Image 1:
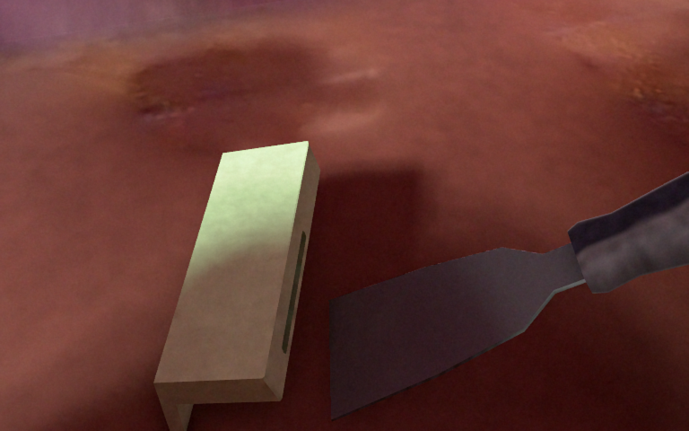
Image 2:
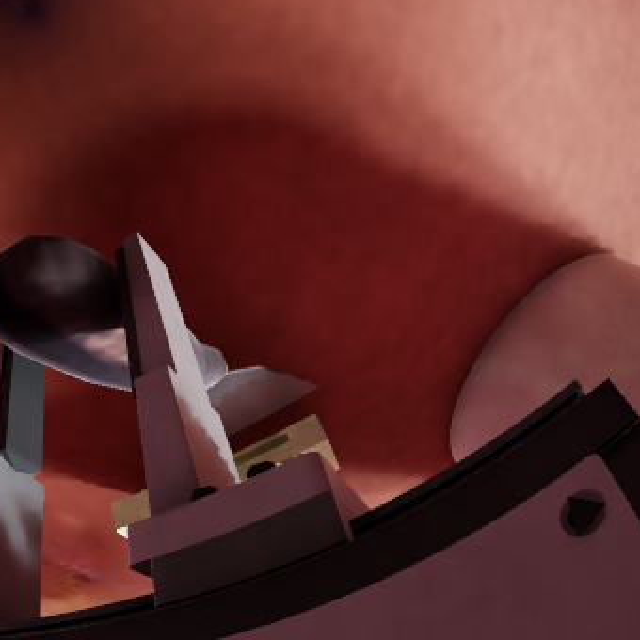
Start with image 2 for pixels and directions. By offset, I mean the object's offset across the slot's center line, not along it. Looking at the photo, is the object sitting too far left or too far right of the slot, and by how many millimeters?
Too far right, 23 mm
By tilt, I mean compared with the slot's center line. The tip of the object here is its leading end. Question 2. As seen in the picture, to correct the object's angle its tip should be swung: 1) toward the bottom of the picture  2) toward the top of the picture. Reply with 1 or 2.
1
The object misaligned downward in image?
No
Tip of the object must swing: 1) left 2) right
1
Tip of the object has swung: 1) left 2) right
2
